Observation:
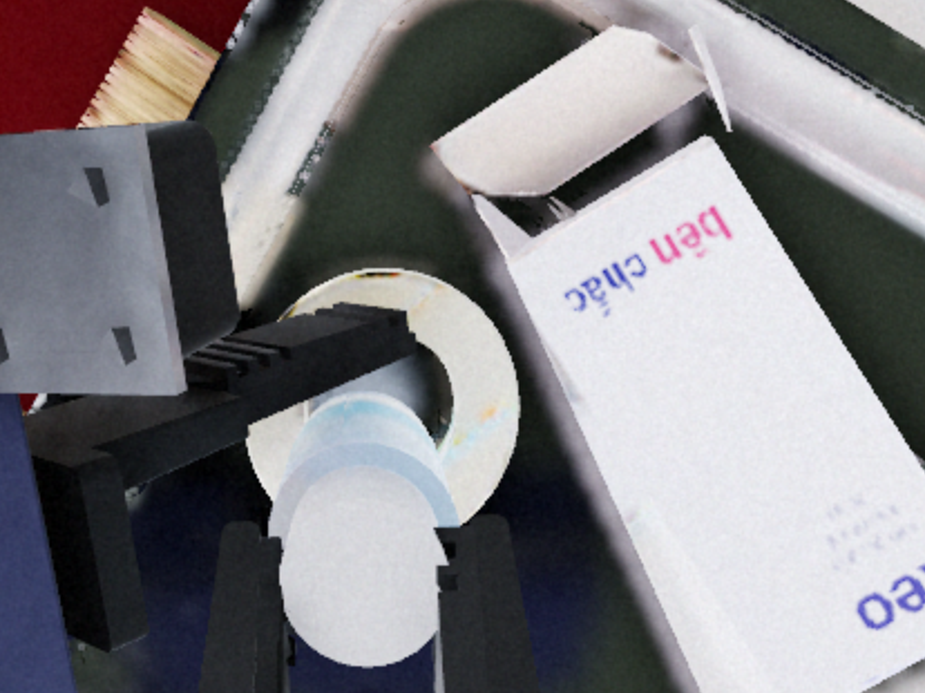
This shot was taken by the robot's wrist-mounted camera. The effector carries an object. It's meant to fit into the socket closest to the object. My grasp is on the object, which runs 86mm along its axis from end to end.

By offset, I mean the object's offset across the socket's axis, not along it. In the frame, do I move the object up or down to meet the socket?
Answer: up
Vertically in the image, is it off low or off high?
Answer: Low
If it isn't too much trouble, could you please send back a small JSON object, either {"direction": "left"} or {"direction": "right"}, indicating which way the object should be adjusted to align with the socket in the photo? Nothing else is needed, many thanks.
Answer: {"direction": "right"}
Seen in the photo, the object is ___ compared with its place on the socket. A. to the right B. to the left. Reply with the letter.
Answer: B
